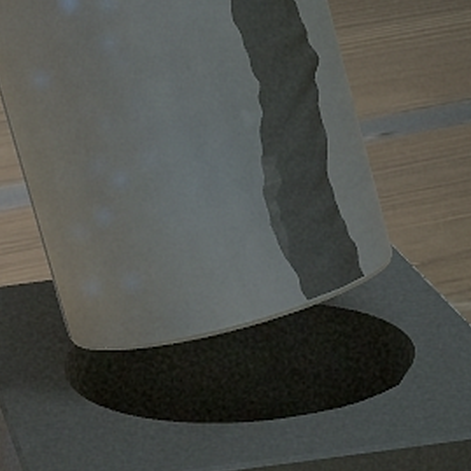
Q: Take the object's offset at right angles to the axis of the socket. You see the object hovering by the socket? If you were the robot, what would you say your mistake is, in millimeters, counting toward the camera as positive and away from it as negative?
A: -3 mm

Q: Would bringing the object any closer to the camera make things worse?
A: No

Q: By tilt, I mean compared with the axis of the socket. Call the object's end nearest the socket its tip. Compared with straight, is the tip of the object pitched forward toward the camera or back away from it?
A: The tip is pitched forward toward the camera.

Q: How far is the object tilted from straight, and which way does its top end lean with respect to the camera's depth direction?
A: 8 degrees, top end away from the camera

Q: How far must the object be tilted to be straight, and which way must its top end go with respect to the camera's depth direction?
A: 8 degrees, top end toward the camera

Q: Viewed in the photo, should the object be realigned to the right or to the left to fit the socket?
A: Right

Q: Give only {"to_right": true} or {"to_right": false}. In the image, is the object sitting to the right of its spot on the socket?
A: {"to_right": false}

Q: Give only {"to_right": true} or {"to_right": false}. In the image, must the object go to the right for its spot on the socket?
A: {"to_right": true}

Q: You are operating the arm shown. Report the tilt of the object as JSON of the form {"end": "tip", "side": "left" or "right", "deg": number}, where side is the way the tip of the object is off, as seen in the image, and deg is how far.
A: {"end": "tip", "side": "right", "deg": 11}

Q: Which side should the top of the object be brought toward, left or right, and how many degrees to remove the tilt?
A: Right, 11°
